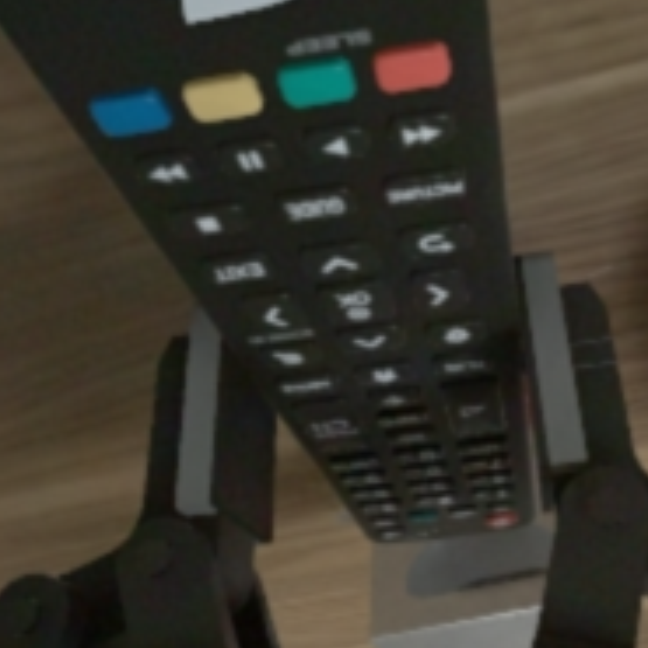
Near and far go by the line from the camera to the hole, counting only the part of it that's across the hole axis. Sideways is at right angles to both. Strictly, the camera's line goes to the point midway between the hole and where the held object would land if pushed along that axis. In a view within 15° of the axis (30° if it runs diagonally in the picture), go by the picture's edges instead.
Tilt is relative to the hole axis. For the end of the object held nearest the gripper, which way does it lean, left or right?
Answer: right
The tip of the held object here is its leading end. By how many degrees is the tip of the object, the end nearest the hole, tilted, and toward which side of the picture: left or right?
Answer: 4° to the left
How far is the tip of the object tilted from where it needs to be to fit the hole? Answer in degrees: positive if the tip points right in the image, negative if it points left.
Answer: -4°
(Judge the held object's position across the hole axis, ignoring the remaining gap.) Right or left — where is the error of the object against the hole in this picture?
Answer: Left
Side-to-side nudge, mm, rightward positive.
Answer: 2 mm
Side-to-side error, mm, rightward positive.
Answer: -2 mm
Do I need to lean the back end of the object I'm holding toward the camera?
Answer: No.
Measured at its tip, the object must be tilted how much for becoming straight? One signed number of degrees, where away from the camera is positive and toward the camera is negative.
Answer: -15°
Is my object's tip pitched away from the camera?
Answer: Yes.
